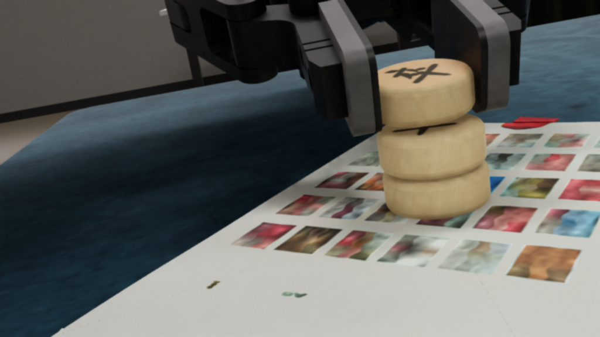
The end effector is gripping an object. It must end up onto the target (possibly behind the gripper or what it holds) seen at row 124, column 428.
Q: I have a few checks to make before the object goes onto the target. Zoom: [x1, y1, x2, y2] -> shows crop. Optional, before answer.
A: [330, 10, 520, 200]
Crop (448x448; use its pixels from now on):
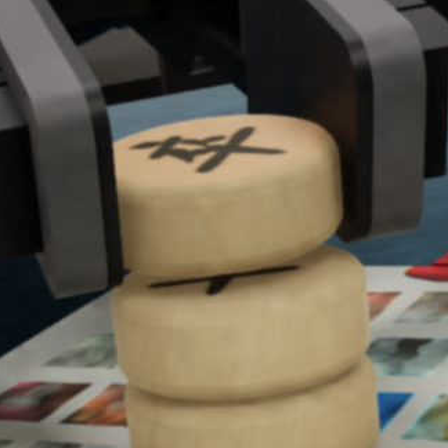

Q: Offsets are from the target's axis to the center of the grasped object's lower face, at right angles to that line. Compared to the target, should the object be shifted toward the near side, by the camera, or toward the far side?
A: Toward the near side, 3.7 mm.

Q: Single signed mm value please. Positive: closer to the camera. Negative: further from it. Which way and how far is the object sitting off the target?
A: -3.7

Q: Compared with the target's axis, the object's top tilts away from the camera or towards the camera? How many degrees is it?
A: Towards, 5.6°

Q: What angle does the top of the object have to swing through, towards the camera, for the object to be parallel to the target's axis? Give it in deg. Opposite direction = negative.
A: -5.6

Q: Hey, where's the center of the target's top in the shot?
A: [233, 269]

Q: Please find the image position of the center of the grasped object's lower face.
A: [217, 237]

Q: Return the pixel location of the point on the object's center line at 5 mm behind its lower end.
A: [212, 191]

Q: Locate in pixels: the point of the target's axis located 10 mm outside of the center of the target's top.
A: [222, 173]

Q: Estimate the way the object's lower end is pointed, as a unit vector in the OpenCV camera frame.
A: [0.17, 0.91, 0.38]

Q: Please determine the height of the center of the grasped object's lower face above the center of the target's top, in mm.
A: 2.7 mm

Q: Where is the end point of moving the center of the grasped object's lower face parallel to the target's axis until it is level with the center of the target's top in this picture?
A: [220, 262]
